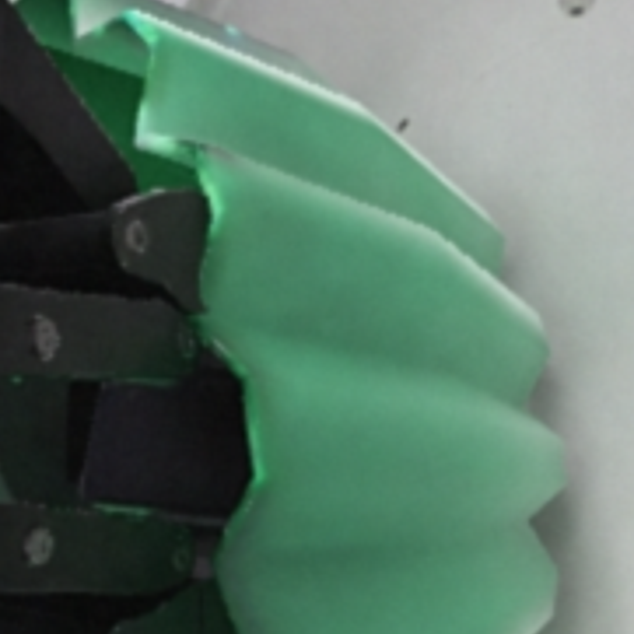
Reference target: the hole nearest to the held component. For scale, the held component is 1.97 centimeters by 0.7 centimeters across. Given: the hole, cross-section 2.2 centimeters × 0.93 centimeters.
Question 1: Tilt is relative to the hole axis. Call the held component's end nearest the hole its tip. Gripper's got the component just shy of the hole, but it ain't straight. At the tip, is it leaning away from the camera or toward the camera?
Toward
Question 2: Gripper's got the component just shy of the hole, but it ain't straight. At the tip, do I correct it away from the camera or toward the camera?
Away
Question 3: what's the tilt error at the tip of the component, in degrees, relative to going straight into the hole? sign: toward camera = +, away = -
+8.1°
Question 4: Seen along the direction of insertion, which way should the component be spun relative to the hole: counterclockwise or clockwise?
It should be spun counterclockwise.
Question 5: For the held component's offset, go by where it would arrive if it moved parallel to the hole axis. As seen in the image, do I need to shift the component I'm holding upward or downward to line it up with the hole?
upward
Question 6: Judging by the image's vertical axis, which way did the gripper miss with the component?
Down
